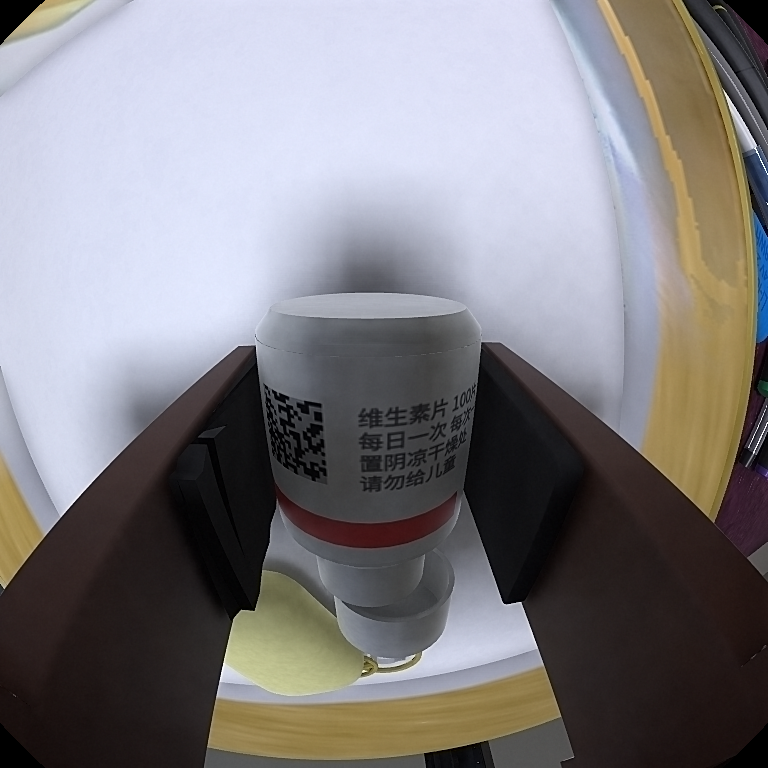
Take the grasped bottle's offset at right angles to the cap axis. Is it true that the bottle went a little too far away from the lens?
No

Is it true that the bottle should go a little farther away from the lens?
Yes

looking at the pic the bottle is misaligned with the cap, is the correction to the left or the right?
to the right

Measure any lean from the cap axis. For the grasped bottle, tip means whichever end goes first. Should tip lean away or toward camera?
toward

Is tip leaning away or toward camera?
away

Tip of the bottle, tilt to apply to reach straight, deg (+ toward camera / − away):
4.1°
